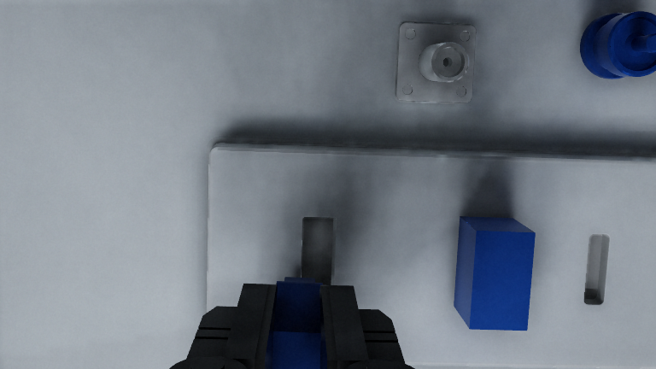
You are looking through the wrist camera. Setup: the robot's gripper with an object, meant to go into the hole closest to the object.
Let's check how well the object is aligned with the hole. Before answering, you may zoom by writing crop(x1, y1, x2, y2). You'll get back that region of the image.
crop(190, 109, 450, 369)
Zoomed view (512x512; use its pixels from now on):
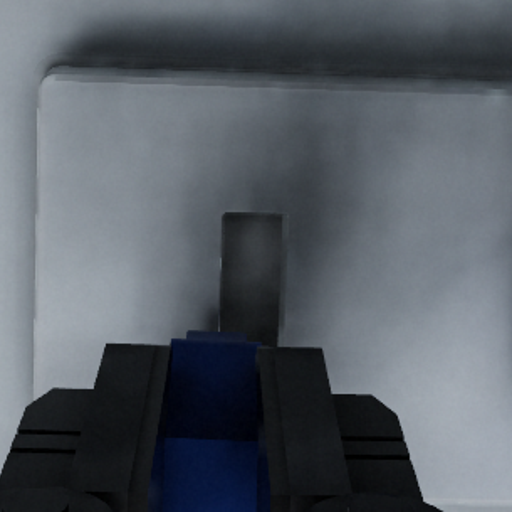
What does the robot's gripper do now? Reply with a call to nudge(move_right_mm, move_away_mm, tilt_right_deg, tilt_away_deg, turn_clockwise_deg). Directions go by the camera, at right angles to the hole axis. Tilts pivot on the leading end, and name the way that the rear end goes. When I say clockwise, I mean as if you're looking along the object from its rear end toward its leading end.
nudge(5.4, -12.2, 1, 2, -2)
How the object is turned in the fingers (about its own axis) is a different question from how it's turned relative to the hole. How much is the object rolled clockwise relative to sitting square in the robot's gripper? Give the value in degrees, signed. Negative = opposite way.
1
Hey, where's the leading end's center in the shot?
(212, 410)
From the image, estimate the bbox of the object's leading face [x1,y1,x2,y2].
[179, 330, 246, 490]
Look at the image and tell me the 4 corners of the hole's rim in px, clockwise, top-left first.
(220, 214), (285, 214), (282, 378), (218, 377)
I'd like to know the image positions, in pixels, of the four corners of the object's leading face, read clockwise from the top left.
(187, 330), (246, 332), (238, 490), (179, 487)
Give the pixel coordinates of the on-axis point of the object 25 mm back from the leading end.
(210, 485)
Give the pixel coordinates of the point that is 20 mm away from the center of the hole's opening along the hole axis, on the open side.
(258, 345)
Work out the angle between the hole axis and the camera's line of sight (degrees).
14°
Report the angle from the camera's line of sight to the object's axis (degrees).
17°
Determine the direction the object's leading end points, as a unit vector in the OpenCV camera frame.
[-0.03, -0.12, 0.99]
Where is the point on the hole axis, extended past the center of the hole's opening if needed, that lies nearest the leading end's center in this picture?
(252, 302)
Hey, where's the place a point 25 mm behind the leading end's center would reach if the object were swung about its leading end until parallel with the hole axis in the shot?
(214, 492)
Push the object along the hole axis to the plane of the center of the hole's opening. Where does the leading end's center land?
(212, 403)
